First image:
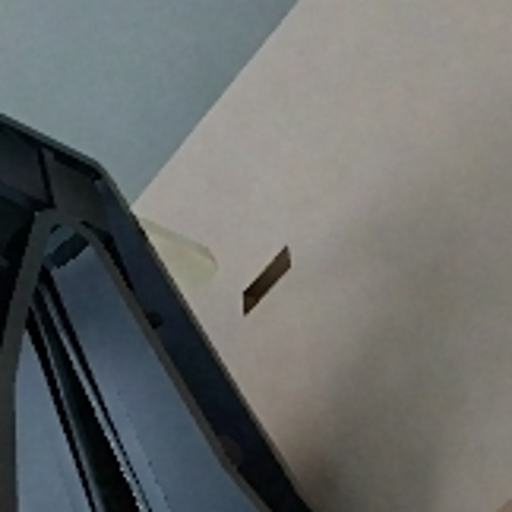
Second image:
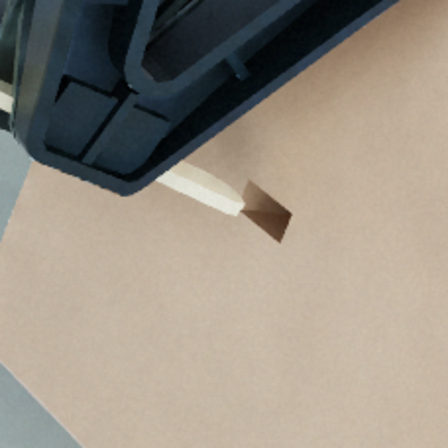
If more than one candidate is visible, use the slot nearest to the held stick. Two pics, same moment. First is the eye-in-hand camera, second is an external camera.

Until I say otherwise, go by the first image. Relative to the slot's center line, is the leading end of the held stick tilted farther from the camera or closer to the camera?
farther

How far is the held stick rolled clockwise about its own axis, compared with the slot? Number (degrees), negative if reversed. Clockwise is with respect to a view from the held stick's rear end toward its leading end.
3.7

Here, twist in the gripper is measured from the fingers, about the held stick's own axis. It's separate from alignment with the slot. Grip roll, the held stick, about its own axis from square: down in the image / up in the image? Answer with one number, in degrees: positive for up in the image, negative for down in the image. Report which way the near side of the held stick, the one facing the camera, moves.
0.2

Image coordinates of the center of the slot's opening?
(266,280)

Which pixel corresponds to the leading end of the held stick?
(207,277)

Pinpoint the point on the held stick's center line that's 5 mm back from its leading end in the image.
(167,260)

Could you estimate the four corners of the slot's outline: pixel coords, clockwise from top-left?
(288,242), (290,267), (244,318), (242,293)

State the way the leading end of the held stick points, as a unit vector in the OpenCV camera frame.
[0.75, 0.33, 0.57]

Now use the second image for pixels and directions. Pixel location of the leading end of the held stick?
(237,202)

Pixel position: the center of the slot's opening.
(264,211)

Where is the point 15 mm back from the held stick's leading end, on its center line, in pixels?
(123,148)

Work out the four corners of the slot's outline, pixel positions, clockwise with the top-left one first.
(248,179), (292,214), (280,243), (236,208)

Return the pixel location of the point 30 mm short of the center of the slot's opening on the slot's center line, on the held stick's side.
(25,182)

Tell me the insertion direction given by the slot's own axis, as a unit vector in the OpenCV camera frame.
[0.72, 0.14, 0.68]

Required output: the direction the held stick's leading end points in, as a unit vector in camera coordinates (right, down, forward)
[0.70, 0.38, 0.60]

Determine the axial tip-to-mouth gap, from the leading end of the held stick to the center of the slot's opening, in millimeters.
6

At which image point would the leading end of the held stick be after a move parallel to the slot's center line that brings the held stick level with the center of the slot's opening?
(278,207)

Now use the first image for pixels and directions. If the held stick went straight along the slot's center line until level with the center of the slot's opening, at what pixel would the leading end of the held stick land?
(257,300)

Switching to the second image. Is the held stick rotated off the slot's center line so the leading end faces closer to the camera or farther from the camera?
closer

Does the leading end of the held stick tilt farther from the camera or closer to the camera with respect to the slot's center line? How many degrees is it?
3.0° closer
